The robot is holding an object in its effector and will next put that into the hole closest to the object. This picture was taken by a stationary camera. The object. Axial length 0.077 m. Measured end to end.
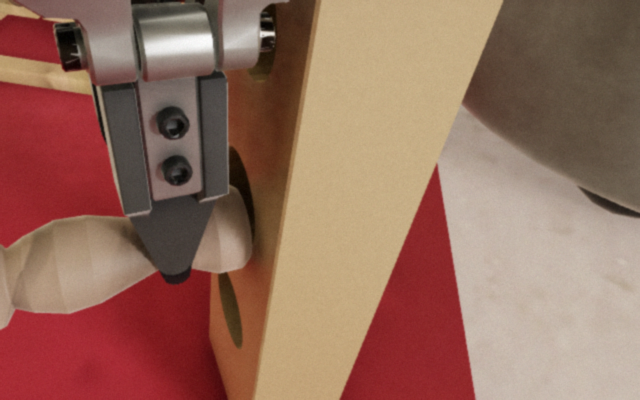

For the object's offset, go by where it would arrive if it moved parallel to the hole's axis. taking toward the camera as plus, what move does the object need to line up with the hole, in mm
-3 mm
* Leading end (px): [241, 223]
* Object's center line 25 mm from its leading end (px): [143, 241]
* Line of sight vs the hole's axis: 76.1 degrees
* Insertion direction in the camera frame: [0.91, -0.16, 0.38]
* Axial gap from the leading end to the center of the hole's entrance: 1 mm
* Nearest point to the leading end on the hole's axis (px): [234, 197]
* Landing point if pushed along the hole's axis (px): [245, 222]
